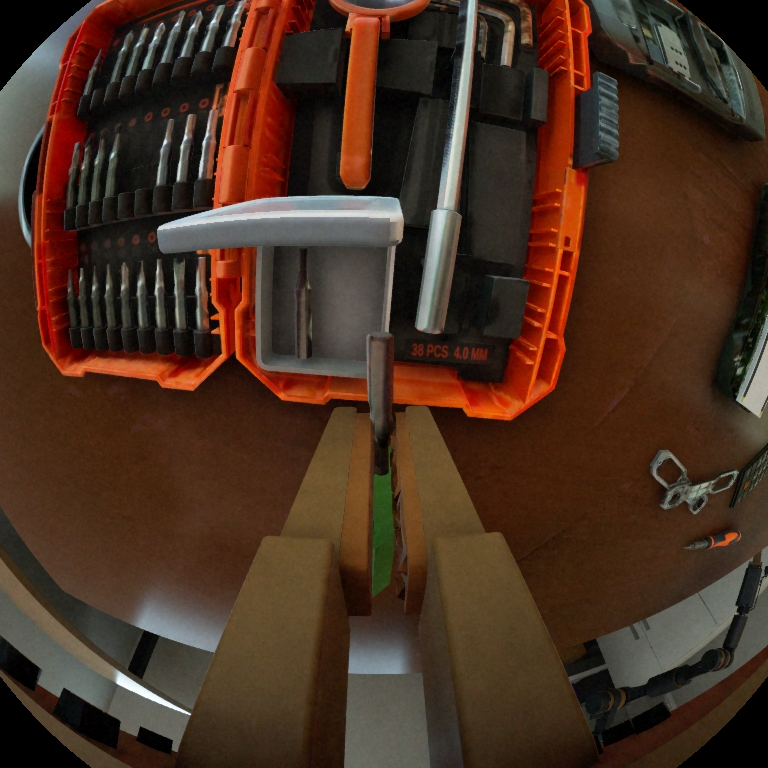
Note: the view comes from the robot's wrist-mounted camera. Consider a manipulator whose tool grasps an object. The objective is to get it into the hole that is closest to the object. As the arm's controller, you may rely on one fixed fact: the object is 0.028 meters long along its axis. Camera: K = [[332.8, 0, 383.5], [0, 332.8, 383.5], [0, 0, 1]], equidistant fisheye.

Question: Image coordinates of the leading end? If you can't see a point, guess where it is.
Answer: (381, 472)
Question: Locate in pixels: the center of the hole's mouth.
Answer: (367, 527)
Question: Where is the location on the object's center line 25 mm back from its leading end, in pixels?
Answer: (380, 351)
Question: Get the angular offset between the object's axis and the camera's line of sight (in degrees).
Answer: 52 degrees
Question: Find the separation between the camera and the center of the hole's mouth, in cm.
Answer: 8.4 cm
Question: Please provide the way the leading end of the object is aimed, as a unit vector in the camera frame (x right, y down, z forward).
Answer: [0.01, 0.92, 0.39]
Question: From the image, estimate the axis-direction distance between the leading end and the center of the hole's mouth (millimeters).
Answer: 21.1 mm
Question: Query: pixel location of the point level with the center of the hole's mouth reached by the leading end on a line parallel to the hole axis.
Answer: (376, 539)
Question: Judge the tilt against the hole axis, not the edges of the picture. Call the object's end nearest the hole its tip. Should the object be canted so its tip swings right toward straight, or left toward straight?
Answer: Left
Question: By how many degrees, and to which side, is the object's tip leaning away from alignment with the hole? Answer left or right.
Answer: 4 degrees, right
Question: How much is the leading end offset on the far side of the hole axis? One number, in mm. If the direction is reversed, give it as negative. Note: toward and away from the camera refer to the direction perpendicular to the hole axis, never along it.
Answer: -3.7
